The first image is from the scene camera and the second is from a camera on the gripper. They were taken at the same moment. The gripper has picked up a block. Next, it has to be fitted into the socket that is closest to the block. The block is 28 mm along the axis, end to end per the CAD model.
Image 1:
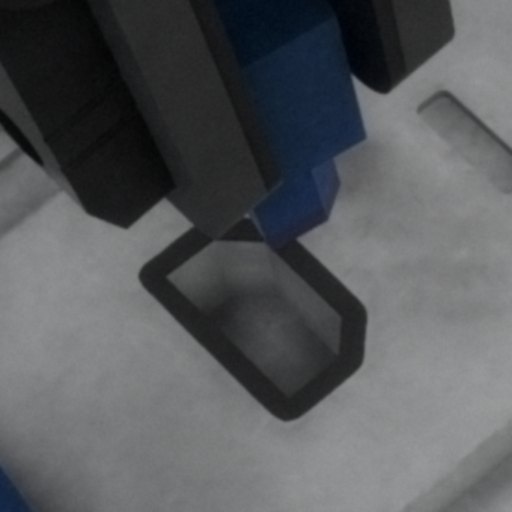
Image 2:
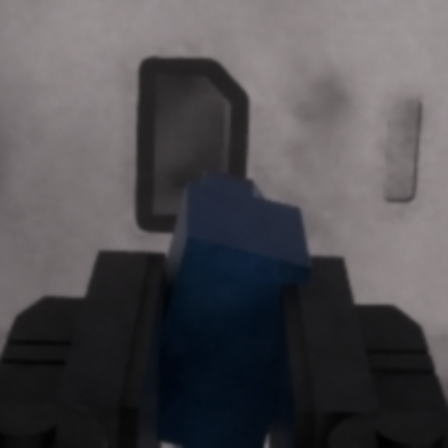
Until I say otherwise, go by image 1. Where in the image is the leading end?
(265, 155)
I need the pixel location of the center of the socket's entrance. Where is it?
(263, 305)
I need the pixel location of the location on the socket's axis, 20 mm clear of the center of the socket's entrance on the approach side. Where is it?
(232, 193)
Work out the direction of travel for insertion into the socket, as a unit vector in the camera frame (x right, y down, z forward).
[0.05, 0.39, 0.92]
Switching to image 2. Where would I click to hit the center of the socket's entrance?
(192, 146)
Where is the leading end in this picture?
(221, 249)
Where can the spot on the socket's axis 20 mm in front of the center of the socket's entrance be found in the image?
(199, 197)
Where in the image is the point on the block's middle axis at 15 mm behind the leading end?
(220, 300)
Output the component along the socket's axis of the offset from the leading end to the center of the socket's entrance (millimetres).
27.5
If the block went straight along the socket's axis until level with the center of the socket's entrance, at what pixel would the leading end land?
(208, 172)
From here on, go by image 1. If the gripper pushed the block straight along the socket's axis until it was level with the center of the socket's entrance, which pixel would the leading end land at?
(304, 314)
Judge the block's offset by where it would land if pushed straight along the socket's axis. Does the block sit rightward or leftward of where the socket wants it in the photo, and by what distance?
Rightward, 3.6 mm
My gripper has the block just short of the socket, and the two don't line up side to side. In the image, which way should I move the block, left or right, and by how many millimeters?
Left, 3.6 mm
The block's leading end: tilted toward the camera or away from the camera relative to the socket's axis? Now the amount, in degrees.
1 degree away
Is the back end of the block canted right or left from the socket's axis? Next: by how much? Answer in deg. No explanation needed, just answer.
4 degrees left
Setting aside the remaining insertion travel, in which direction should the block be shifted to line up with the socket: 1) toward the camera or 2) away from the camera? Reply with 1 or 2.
2
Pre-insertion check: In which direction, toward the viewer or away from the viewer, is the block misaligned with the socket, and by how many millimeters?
Toward the viewer, 2.1 mm
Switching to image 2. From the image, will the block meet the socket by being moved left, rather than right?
Yes
